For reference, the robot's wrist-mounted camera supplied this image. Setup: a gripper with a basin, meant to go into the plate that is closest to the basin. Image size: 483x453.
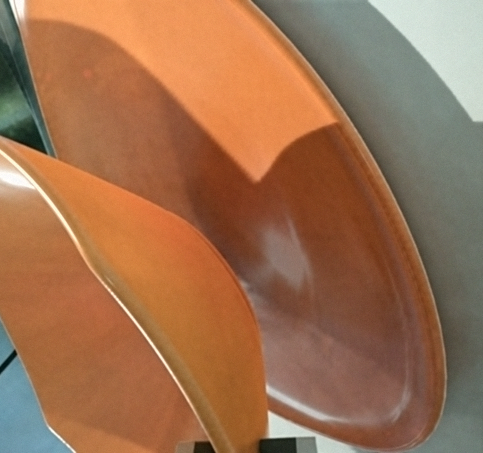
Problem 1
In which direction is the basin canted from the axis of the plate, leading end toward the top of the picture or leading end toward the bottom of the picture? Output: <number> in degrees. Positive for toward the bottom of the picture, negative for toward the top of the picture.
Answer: 2.8
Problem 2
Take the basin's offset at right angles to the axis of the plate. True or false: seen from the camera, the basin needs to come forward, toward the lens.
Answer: False
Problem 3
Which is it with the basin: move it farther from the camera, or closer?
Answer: Move it farther from the camera, 4.2 mm.
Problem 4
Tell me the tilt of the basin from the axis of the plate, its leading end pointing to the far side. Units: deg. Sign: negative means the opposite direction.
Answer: 3.8
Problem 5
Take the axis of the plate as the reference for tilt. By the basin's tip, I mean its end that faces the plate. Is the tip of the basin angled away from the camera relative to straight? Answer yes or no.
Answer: yes
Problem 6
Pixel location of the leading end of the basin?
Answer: (189, 294)
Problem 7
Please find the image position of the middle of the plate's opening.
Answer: (174, 219)
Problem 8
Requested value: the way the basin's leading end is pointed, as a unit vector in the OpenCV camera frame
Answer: [0.75, -0.45, 0.48]
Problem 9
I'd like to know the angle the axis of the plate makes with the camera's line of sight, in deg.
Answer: 64.9
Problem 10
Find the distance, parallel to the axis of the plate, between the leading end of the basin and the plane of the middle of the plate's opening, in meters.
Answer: 0.0168 m
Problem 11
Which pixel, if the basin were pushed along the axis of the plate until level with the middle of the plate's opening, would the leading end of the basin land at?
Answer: (217, 273)
